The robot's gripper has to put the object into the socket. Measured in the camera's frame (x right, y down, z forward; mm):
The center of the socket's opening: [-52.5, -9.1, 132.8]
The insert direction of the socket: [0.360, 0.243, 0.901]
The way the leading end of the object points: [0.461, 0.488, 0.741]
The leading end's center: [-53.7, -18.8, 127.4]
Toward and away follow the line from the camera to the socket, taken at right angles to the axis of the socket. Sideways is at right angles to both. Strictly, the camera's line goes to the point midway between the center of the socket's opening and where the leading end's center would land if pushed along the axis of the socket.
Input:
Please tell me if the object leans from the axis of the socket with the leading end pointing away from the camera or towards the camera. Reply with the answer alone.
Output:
Towards
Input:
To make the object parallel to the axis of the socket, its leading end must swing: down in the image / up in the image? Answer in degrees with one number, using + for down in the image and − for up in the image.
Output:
-11
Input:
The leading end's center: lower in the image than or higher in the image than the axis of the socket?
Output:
Higher
